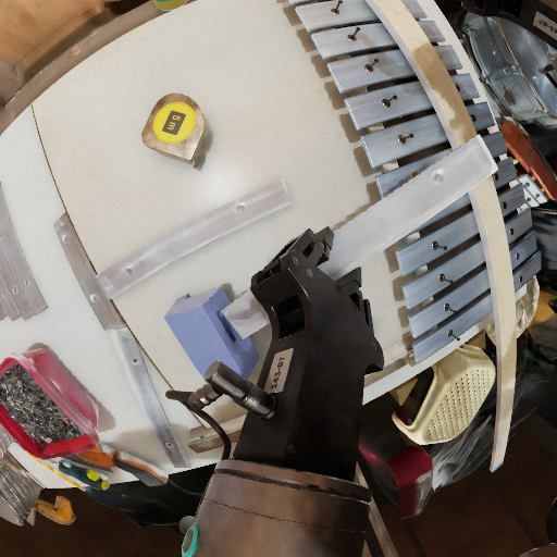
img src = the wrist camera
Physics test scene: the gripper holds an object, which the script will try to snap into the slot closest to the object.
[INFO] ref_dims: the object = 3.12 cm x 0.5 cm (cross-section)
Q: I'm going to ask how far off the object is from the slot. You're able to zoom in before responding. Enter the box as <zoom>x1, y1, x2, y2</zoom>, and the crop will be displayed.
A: <zoom>180, 270, 290, 380</zoom>
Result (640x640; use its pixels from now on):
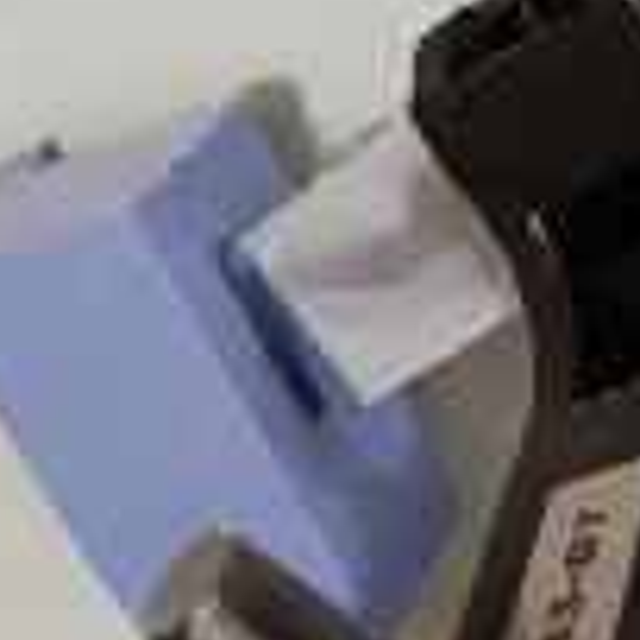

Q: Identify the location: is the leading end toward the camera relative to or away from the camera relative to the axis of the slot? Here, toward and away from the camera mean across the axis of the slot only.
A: away

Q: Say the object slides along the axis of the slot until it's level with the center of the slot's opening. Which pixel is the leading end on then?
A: (284,325)

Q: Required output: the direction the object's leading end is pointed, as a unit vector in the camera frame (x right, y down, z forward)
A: [-0.75, 0.51, 0.41]

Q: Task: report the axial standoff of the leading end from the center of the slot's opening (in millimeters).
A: 4 mm

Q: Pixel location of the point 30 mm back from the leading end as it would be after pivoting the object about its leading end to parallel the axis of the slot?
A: (471,279)

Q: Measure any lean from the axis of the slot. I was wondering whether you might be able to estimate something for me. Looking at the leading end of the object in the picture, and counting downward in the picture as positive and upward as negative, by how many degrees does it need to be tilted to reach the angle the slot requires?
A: -15°

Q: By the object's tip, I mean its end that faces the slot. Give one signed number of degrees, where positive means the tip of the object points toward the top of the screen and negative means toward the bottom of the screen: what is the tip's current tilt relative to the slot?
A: -15

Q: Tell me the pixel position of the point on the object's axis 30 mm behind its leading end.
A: (447,227)

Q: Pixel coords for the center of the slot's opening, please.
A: (270,332)

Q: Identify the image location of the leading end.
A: (304,320)
